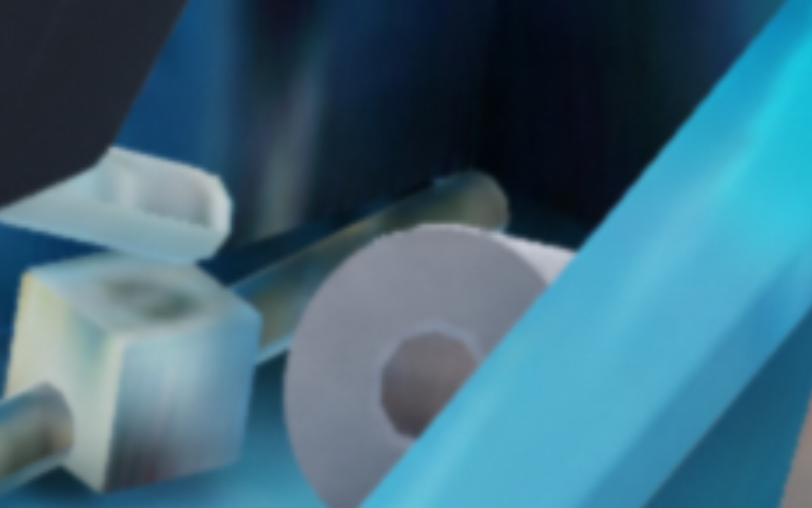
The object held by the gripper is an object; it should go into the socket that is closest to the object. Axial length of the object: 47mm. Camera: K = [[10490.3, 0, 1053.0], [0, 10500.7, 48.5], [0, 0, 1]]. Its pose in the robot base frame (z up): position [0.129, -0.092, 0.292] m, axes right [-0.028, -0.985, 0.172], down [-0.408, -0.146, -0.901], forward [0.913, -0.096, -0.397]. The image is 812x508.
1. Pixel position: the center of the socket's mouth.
(430, 388)
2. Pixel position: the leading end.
(192, 216)
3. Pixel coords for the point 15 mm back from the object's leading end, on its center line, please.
(66, 186)
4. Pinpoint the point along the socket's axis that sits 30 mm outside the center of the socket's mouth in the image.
(200, 341)
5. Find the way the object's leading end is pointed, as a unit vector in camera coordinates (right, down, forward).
[0.36, 0.12, 0.93]
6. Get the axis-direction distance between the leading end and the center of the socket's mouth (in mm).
33.7 mm
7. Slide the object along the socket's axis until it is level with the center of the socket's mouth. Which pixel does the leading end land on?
(451, 275)
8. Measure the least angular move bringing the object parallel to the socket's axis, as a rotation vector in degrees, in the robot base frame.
[0, 0, 0]
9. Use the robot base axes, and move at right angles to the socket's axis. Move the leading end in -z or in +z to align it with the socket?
-z
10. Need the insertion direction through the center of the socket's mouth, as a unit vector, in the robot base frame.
[0.79, -0.45, -0.41]
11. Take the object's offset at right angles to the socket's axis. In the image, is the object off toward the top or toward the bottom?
Top
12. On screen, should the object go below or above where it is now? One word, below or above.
below
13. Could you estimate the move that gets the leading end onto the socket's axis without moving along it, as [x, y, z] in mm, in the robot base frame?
[-2.8, 0.2, -5.8]
